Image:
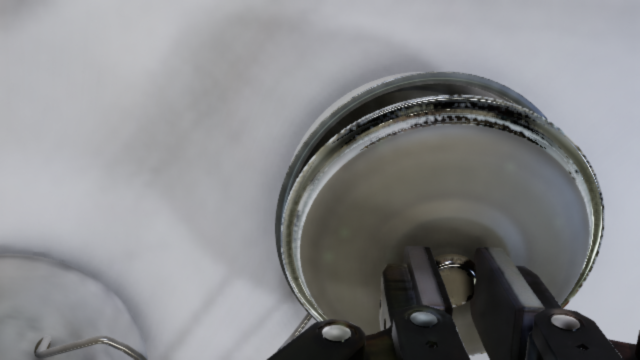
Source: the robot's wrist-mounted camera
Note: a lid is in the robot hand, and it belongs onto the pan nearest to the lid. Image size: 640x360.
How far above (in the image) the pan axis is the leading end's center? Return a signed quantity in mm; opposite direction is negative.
0.1
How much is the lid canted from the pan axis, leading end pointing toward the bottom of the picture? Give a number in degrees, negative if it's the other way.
-10
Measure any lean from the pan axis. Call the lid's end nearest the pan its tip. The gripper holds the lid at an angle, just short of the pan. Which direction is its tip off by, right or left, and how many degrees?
Right, 7 degrees
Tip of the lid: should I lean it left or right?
Left.
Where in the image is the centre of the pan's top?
[428, 224]
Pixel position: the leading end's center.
[439, 243]
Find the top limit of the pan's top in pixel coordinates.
[438, 70]
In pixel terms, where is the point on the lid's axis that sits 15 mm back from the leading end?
[447, 274]
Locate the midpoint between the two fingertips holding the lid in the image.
[448, 279]
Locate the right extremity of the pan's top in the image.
[574, 218]
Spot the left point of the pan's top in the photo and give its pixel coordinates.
[273, 232]
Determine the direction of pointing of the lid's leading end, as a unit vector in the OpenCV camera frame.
[0.02, -0.49, 0.87]
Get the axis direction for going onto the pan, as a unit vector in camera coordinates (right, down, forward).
[-0.11, -0.33, 0.94]
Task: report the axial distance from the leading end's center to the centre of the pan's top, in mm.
14.1
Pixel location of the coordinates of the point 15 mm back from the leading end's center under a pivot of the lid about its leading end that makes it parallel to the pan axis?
[455, 267]
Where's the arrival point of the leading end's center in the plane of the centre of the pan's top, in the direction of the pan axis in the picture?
[426, 224]
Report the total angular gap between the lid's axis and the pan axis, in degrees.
12
